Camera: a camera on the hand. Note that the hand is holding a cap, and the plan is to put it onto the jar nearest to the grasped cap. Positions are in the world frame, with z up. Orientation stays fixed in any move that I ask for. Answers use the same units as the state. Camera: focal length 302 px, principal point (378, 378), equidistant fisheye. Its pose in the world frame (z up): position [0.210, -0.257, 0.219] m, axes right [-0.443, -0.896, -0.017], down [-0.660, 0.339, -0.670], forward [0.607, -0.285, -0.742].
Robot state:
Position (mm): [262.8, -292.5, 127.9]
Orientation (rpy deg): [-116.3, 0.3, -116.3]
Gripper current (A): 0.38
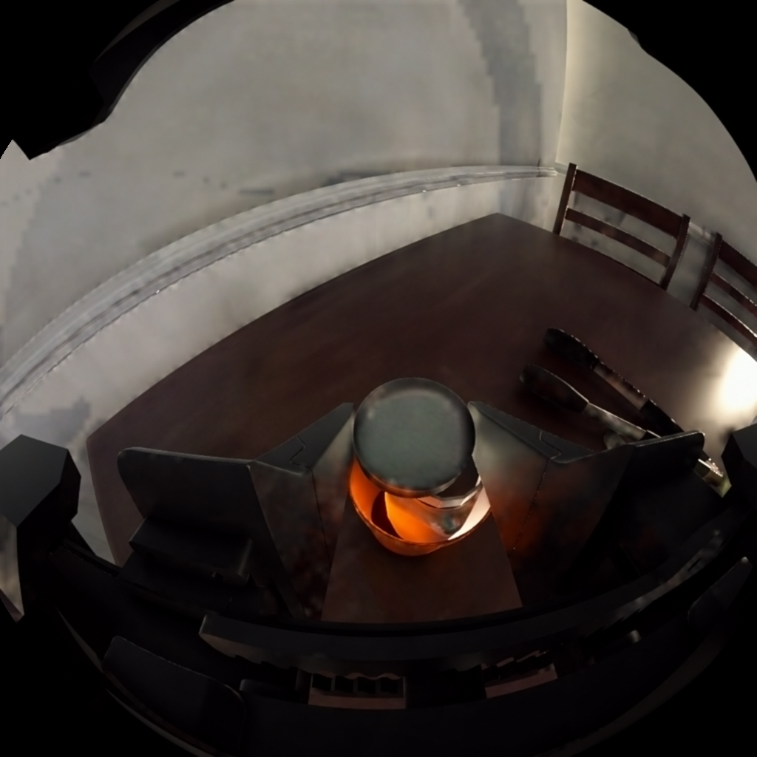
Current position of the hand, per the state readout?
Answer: [262.8, -292.5, 127.9]
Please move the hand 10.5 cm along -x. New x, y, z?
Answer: [157.8, -292.5, 127.9]
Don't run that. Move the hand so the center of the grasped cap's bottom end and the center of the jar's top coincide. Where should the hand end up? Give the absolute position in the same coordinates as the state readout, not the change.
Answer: [255.6, -306.6, 111.8]
